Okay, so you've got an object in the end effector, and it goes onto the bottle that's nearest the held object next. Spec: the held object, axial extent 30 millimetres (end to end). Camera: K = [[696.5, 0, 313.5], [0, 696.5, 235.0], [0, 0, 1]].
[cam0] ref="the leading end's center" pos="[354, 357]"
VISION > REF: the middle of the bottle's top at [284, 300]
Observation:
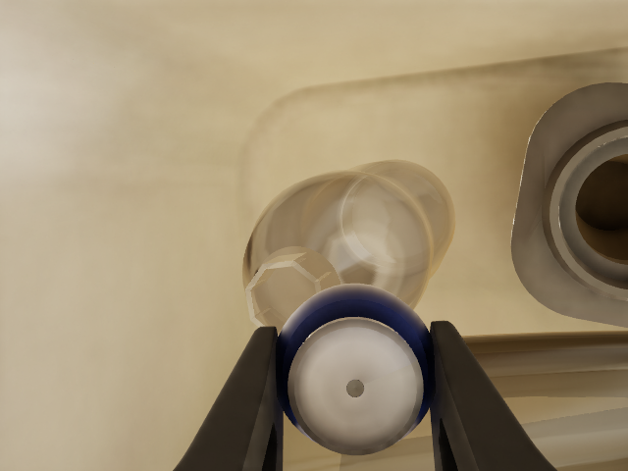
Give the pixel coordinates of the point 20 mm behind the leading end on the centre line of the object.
[354, 376]

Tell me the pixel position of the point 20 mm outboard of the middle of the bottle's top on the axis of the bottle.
[257, 320]

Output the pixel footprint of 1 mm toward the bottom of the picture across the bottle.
3.9

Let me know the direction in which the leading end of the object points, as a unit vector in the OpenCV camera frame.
[0.05, 0.04, 1.00]

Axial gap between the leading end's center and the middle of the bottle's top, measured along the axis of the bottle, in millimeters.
45.2 mm

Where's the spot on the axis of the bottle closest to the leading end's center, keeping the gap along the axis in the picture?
[212, 354]

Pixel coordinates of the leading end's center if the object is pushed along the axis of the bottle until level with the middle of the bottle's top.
[393, 301]

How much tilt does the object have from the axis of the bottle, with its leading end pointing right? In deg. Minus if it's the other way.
-12

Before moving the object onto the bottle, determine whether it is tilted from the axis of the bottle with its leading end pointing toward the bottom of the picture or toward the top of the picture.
Down

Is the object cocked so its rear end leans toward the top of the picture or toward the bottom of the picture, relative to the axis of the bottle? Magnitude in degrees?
10° up
